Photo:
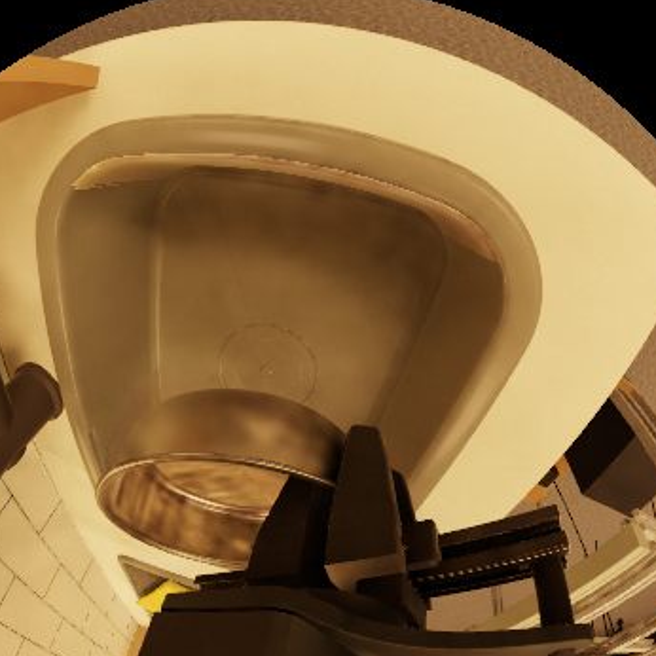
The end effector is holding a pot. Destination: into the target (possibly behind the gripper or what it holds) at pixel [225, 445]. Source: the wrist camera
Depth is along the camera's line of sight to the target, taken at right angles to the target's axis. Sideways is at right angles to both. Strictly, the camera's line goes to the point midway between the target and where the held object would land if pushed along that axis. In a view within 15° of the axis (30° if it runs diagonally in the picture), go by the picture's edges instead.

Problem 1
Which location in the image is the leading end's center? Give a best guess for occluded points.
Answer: (243, 463)
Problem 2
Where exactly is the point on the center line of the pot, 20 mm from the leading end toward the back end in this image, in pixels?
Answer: (237, 509)
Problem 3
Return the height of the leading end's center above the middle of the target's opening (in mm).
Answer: 11.2
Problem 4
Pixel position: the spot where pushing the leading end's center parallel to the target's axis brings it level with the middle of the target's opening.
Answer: (251, 444)
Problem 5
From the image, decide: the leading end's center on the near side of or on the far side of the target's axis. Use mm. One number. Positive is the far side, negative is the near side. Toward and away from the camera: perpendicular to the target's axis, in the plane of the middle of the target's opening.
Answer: -7.6
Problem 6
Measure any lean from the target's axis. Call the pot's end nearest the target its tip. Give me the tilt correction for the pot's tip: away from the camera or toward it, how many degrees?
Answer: Away from the camera, 9°
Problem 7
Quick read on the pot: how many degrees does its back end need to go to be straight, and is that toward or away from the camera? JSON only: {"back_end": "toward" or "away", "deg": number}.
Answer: {"back_end": "toward", "deg": 9}
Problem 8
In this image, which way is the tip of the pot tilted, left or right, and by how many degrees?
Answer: Left, 12 degrees
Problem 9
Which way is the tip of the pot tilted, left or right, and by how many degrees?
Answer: Left, 12 degrees
